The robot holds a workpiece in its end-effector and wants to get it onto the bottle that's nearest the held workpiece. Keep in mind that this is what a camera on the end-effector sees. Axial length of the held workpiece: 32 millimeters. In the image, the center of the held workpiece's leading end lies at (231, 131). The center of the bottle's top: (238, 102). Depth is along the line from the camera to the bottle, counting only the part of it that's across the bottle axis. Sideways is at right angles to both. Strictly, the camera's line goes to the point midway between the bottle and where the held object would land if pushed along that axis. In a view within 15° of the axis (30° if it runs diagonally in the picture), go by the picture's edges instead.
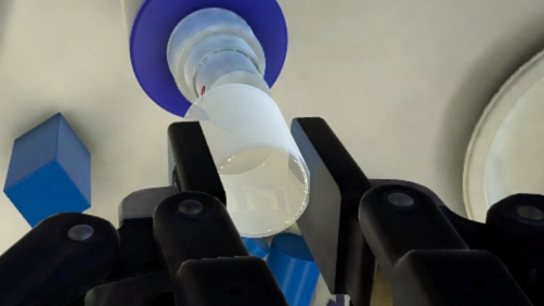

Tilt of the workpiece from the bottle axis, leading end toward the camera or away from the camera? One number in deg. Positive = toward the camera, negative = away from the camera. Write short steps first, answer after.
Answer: If it were straight, the workpiece would be seen about 24° from end-on
It's seen about 25° from end-on
Its rear end leans 25 - 24 = 1° away from the camera, so its leading end points toward the camera
Answer: 1
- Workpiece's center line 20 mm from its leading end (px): (248, 168)
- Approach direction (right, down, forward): [-0.01, -0.37, 0.93]
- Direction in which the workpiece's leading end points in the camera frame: [-0.02, -0.39, 0.92]
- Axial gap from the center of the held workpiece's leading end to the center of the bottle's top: 16.1 mm
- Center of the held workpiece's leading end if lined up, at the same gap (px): (250, 125)
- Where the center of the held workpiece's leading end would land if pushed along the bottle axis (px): (221, 108)
